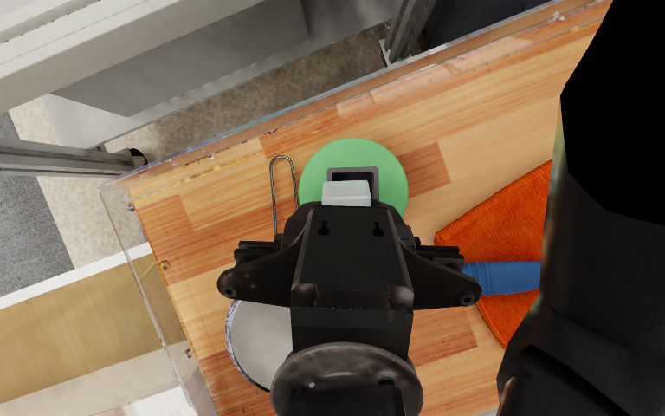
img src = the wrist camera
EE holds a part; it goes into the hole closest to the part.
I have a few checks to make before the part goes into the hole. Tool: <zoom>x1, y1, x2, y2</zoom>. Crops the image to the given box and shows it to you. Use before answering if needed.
<zoom>290, 150, 400, 260</zoom>
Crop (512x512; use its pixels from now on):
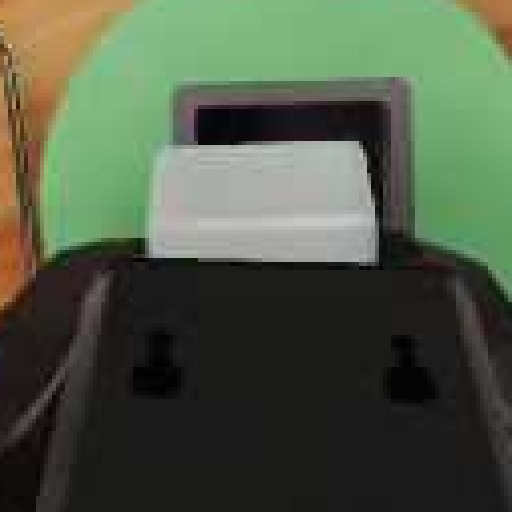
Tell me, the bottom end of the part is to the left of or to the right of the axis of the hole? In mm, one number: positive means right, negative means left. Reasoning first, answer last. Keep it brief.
Leading end at (261, 234), hole at (293, 200)
Gap along the axis ≈ 16.9 mm
Pushed straight in, it lands at (260, 228)
Its miss has a component of 33.0 px left
Scale that way ≈ 7.47 px/mm
Offset = 33.0 / 7.47 = 4.4 mm
=> -4.4
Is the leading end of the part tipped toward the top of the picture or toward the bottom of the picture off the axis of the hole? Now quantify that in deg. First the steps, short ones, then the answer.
Leading end at (261, 234)
10 mm back along its center line: (262, 269)
If it were straight, that would be at (262, 238)
The difference has a component of 31.8 px toward the bottom of the picture
At about 8.54 px/mm, that's 31.8 / 8.54 = 3.7 mm
Its tail end leans asin(3.7 / 10) = 22° that way, so its leading end points toward the top of the picture
=> 22° up
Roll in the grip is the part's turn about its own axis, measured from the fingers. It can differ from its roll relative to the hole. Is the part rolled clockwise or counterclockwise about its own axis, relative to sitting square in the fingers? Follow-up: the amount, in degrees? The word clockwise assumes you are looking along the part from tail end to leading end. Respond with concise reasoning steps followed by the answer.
Across its leading end, its midline runs from (160, 237) to (363, 230)
Square in the fingers, that would run from (160, 232) to (363, 236)
So it's rolled about 4° counterclockwise
=> 4° counterclockwise
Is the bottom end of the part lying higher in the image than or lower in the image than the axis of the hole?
Lower
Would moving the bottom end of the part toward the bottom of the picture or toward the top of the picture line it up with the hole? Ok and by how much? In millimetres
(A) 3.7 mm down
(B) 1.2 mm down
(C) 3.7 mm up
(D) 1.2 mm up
C
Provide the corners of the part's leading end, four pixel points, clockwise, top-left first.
(154, 143), (362, 135), (364, 320), (167, 326)
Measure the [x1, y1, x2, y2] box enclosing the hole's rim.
[192, 99, 394, 300]
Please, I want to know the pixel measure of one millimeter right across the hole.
7.5
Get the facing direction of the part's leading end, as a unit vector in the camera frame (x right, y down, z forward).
[0.03, -0.44, 0.90]
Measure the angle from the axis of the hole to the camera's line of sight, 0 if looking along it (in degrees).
2
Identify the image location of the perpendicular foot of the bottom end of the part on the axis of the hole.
(297, 204)
